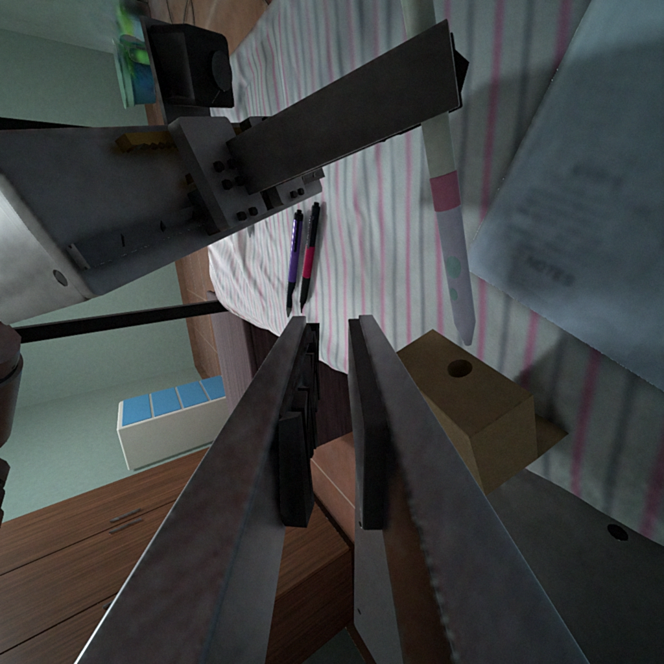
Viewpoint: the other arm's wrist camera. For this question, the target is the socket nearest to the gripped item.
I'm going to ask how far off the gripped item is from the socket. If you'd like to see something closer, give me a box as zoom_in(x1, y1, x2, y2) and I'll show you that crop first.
zoom_in(380, 240, 540, 400)
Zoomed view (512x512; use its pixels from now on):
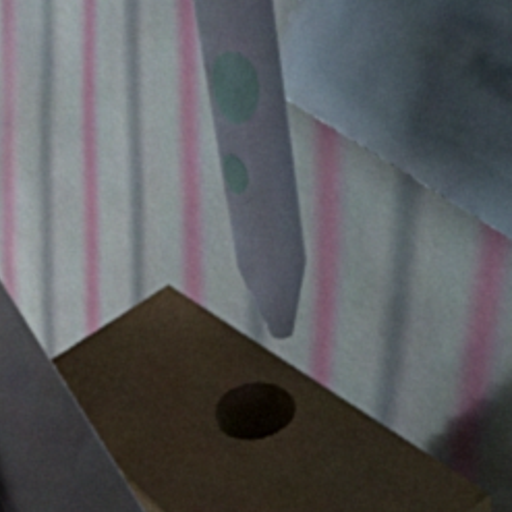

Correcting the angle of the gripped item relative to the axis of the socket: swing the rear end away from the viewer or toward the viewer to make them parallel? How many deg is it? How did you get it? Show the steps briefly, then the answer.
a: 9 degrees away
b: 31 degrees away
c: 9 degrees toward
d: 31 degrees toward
Leading end at [282, 333]
30 mm back along its center line: [254, 145]
If it were straight, that would be at [244, 164]
The difference has a component of 19.1 px away from the viewer
At about 4.21 px/mm, that's 19.1 / 4.21 = 4.5 mm
Its rear end leans asin(4.5 / 30) = 9° that way, so its leading end points toward the viewer
Answer: c

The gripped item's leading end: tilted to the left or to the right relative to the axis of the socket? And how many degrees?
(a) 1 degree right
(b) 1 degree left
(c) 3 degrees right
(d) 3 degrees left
d

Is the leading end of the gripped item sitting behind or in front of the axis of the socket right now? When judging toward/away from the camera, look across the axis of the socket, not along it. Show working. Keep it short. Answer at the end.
Leading end at [282, 333], socket at [253, 410]
Gap along the axis ≈ 7.5 mm
Pushed straight in, it lands at [290, 369]
Its miss has a component of 34.6 px away from the viewer
Scale that way ≈ 4.93 px/mm
Offset = 34.6 / 4.93 = 7.0 mm
Answer: behind
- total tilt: 9 degrees
